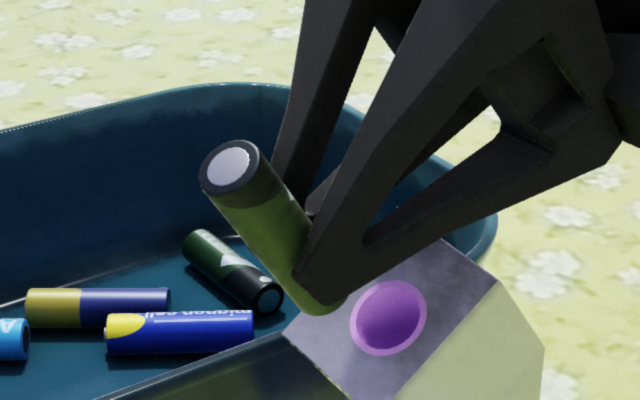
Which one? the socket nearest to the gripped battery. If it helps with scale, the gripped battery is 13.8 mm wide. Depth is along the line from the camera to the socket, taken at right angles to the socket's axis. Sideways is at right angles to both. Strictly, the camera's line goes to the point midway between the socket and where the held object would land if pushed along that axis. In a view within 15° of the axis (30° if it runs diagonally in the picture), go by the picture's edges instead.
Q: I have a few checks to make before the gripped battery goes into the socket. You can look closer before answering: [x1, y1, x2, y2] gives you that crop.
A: [190, 140, 450, 400]
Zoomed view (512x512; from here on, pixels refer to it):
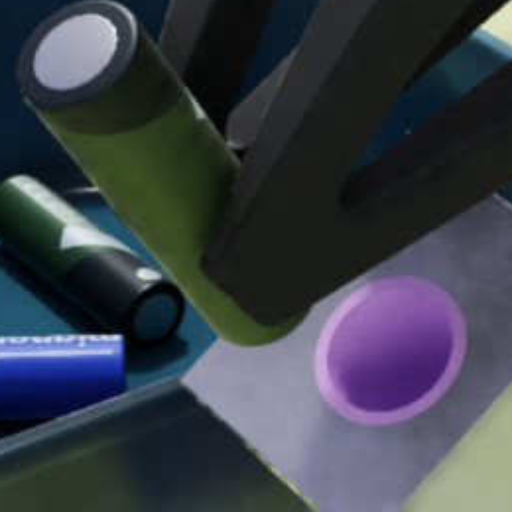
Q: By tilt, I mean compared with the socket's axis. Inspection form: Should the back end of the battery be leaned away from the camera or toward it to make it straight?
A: The back end should be leaned 3° toward the camera.
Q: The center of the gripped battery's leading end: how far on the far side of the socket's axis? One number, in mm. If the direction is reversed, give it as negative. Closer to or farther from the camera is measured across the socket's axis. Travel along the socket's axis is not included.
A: 5.2
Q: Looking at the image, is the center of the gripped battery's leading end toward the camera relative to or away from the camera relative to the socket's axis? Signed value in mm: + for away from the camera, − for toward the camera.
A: 5.2
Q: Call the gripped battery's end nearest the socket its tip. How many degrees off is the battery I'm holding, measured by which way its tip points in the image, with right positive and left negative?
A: -3°
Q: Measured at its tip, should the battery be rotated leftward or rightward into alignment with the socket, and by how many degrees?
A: Rightward, 3°
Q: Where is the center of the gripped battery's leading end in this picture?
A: x=269, y=303
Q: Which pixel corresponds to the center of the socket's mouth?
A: x=389, y=349
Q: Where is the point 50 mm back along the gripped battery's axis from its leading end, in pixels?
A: x=76, y=54
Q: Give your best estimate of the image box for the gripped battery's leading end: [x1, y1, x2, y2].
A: [219, 256, 319, 351]
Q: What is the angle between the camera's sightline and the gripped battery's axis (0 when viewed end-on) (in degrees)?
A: 39 degrees
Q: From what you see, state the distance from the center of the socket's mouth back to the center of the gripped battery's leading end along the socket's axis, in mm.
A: 16.0 mm
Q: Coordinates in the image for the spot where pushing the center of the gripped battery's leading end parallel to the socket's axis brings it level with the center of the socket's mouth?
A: x=323, y=361
